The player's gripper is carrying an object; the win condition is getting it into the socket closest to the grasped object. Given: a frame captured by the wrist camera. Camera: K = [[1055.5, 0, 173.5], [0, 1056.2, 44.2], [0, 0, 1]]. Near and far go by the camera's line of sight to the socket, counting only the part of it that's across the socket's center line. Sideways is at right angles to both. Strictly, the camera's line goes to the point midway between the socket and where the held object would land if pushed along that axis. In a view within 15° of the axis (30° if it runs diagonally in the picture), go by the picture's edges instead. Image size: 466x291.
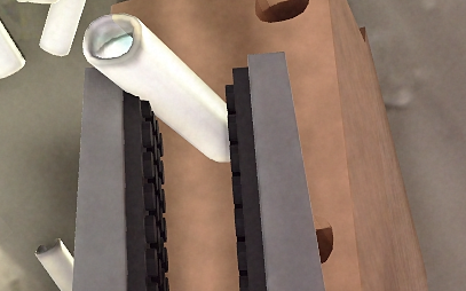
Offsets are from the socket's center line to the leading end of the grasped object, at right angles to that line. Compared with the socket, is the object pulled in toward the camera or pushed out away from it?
Pushed out
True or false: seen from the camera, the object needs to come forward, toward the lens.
True
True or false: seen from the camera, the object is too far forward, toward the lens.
False
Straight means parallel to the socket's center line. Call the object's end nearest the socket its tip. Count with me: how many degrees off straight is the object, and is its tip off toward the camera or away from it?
13 degrees, away from the camera.
